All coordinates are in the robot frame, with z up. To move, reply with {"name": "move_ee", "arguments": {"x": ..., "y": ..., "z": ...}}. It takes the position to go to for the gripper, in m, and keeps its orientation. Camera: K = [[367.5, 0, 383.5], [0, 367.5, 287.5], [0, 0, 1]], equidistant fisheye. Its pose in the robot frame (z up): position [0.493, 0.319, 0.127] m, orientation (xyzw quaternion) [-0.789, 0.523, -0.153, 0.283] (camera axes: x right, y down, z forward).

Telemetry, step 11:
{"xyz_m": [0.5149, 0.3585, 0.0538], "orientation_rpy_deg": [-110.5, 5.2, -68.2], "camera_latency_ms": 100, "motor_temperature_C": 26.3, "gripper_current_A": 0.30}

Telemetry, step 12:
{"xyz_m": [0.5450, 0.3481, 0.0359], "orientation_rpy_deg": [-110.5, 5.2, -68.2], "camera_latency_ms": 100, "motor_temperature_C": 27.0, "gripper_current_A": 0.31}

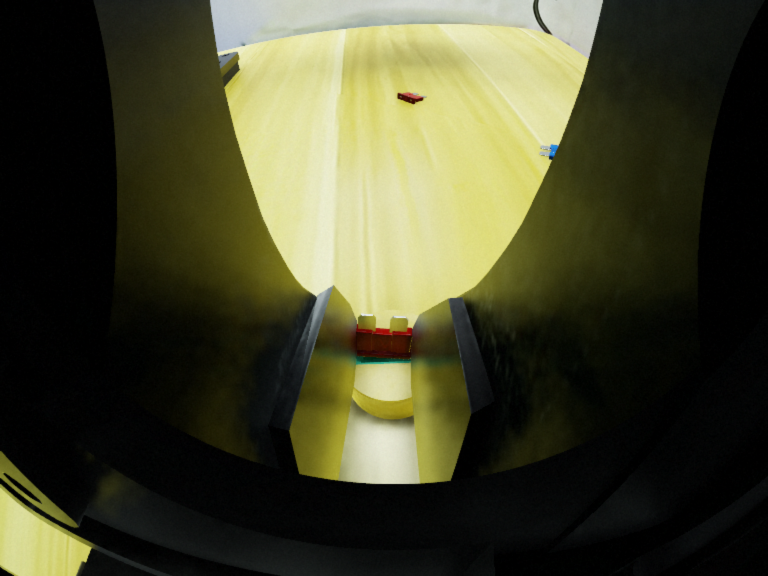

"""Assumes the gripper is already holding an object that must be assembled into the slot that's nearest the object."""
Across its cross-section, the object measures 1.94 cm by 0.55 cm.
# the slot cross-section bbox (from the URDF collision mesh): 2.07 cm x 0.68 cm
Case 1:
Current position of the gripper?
[0.5450, 0.3481, 0.0359]
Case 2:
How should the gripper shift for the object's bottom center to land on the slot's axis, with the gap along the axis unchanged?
{"name": "move_ee", "arguments": {"x": 0.5466, "y": 0.3453, "z": 0.0359}}
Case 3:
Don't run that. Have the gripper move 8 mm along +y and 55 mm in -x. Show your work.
Now at [0.5450, 0.3481, 0.0359]
Move by [-0.0550, 0.0080, 0.0000]
x: 0.5450 - 0.0550 = 0.4900
y: 0.3481 + 0.0080 = 0.3561
z: 0.0359 + 0.0000 = 0.0359
Answer: {"name": "move_ee", "arguments": {"x": 0.4900, "y": 0.3561, "z": 0.0359}}
